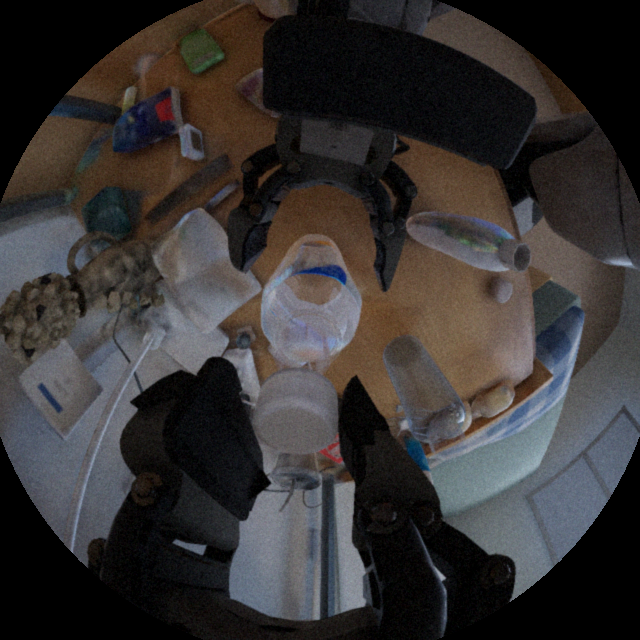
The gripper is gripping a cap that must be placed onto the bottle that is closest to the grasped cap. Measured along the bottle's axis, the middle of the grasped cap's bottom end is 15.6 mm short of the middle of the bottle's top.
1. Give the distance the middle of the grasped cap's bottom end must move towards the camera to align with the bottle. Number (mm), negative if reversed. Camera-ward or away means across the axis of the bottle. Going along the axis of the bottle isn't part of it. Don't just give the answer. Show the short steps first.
Leading end at [298, 398], bottle at [301, 361]
Gap along the axis ≈ 15.6 mm
Pushed straight on, it lands at [300, 372]
Its miss has a component of 11.1 px further from the camera
Scale that way ≈ 1.81 px/mm
Offset = 11.1 / 1.81 = 6.1 mm
Answer: 6.1
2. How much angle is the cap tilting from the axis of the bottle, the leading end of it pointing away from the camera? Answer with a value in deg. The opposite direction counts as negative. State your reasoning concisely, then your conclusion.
If it were straight, the cap would be seen about 46° from end-on
It's seen about 42° from end-on
Its rear end leans 46 - 42 = 4° nearer to the camera, so its leading end points further from the camera
Answer: 4
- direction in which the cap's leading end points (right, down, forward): [0.00, -0.38, 0.92]
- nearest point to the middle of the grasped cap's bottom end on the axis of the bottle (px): [299, 387]
